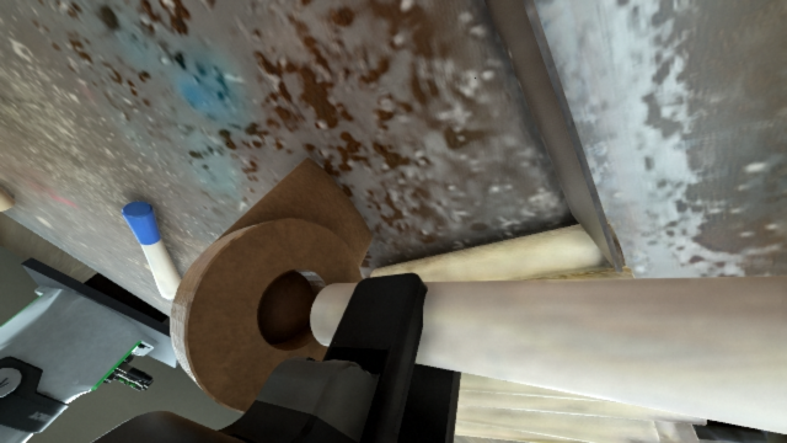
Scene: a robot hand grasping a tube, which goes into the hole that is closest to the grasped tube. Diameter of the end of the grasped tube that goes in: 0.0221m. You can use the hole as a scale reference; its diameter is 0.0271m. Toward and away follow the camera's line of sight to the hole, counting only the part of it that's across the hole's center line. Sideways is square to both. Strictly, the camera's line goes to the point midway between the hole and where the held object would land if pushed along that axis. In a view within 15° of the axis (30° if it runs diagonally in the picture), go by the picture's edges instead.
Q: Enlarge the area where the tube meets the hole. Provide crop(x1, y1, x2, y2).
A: crop(190, 63, 570, 443)
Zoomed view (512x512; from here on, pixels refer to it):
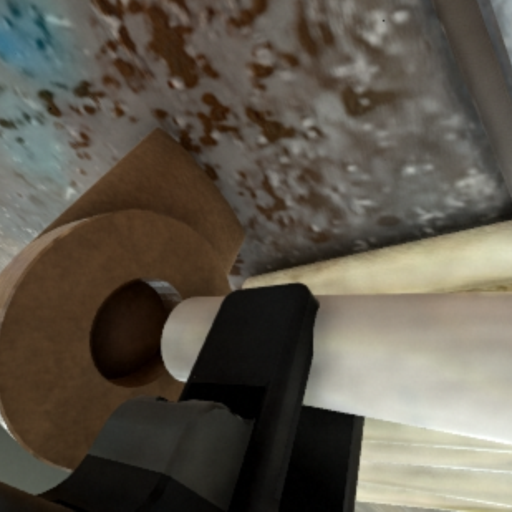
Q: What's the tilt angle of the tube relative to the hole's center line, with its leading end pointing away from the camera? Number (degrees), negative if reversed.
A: -4.4
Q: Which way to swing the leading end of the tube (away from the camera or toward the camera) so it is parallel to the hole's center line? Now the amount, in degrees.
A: 4.4 degrees away
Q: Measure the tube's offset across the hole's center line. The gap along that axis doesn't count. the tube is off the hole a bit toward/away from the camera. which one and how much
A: away, 13 mm
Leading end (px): (193, 337)
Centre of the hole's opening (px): (144, 330)
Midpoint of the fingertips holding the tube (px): (298, 328)
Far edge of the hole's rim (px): (186, 337)
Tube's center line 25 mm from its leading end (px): (265, 343)
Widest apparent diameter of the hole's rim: 114 px
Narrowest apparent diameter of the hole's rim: 93 px
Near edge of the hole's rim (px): (92, 321)
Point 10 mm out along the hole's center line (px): (165, 334)
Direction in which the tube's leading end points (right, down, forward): [-0.80, 0.14, 0.58]
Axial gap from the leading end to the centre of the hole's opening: 4 mm
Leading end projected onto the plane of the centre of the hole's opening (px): (185, 336)
